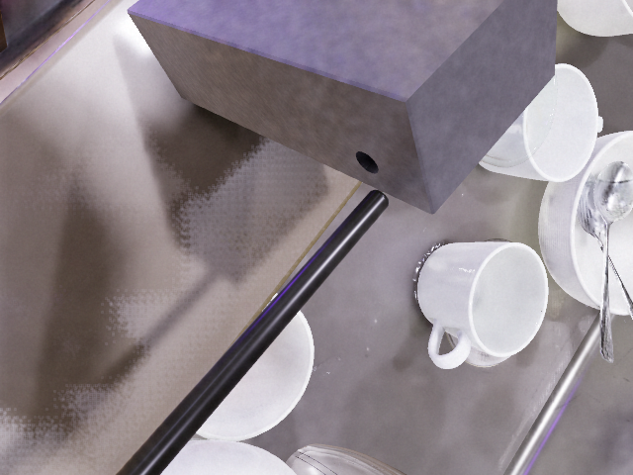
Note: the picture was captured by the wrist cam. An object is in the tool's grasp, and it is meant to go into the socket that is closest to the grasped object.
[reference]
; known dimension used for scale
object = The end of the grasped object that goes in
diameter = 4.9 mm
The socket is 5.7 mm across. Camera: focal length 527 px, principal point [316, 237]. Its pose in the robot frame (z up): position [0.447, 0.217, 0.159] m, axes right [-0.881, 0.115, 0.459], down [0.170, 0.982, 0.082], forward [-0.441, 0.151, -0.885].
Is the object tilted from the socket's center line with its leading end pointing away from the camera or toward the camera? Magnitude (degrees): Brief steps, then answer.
Leading end at [381, 195]
50 mm back along its center line: [202, 401]
If it were straight, that would be at [196, 397]
The difference has a component of 0.4 px away from the camera
At about 0.56 px/mm, that's 0.4 / 0.56 = 0.7 mm
Its rear end leans asin(0.7 / 50) = 1° that way, so its leading end points toward the camera
Answer: Toward, 1 deg
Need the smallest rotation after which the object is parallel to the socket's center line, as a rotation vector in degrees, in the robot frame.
[0, 0, -2]
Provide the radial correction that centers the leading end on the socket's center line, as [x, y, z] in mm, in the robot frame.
[3.4, -4.9, -2.5]
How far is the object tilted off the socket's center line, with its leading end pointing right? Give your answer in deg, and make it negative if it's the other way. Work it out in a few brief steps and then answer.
Leading end at [381, 195]
50 mm back along its center line: [202, 401]
If it were straight, that would be at [196, 397]
The difference has a component of 7.3 px right
At about 5.92 px/mm, that's 7.3 / 5.92 = 1.2 mm
Its rear end leans asin(1.2 / 50) = 1° that way, so its leading end points left
Answer: -1
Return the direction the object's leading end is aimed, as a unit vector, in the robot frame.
[-0.81, -0.59, 0.00]
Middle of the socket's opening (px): [367, 162]
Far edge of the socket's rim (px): [363, 167]
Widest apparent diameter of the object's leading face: 23 px
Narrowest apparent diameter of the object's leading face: 9 px
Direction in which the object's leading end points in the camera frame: [0.64, -0.72, 0.26]
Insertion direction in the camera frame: [0.66, -0.70, 0.28]
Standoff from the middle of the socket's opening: 2.9 mm
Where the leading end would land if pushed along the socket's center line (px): [391, 185]
